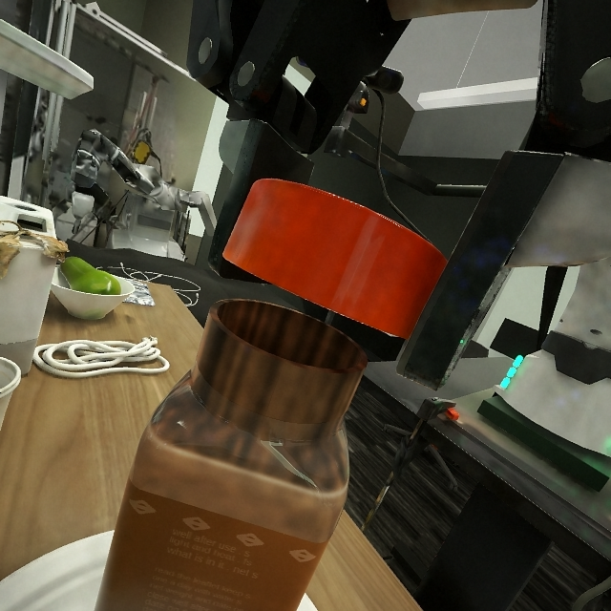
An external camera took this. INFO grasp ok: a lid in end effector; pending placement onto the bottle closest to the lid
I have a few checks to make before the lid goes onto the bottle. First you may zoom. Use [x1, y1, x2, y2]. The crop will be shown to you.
[110, 150, 480, 520]
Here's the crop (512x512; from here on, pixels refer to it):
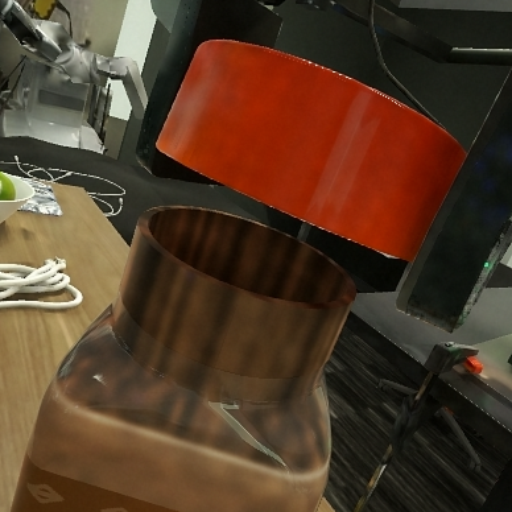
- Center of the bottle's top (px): (251, 248)
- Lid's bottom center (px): (288, 202)
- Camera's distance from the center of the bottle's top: 7.0 cm
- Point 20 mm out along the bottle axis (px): (293, 132)
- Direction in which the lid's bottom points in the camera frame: [-0.40, 0.91, 0.10]
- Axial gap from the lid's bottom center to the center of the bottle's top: 9.5 mm
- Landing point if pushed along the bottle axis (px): (268, 255)
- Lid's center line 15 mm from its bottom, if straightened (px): (323, 111)

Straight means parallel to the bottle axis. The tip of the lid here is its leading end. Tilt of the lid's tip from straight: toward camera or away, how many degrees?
Toward, 7°

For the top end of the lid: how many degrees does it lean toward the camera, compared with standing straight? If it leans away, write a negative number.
-7°

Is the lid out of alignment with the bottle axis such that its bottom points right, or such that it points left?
Left

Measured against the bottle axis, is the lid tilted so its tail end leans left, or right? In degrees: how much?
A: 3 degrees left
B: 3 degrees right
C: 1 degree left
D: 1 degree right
B

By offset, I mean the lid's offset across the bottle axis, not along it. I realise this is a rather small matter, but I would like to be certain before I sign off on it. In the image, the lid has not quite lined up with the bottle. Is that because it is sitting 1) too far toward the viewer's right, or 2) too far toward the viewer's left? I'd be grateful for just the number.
1
